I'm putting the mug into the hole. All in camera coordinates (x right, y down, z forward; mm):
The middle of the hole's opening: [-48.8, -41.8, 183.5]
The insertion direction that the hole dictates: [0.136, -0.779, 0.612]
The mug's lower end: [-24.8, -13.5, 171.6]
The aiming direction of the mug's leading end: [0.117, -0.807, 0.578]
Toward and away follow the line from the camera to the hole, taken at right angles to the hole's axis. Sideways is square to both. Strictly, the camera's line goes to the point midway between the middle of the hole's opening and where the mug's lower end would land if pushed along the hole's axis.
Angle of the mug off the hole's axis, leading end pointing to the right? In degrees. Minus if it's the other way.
-2

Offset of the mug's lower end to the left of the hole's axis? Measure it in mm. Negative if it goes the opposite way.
-28.7

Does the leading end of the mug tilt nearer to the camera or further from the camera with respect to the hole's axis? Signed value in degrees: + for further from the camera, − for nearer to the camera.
-2
